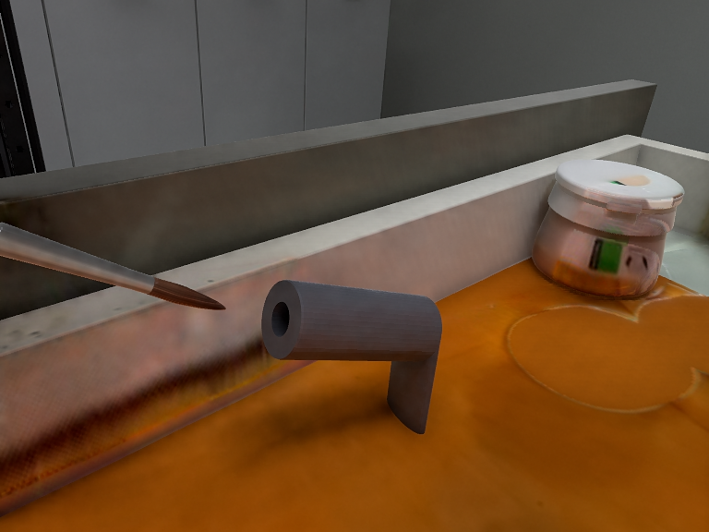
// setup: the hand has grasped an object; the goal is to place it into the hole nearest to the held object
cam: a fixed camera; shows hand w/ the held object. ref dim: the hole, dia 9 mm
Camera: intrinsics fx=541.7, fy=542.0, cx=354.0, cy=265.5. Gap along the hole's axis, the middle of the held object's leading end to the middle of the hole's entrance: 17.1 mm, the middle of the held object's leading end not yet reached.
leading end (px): [225, 308]
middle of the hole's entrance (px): [280, 319]
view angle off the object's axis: 59°
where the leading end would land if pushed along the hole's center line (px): [289, 313]
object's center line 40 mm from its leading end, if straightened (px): [23, 293]

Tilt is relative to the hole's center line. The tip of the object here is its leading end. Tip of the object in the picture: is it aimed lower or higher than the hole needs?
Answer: lower

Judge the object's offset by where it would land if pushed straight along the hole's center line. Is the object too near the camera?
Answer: Yes

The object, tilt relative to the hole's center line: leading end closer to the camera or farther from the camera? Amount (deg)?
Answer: farther, 7°

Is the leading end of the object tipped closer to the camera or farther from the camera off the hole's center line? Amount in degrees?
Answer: farther, 7°
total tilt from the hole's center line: 13°
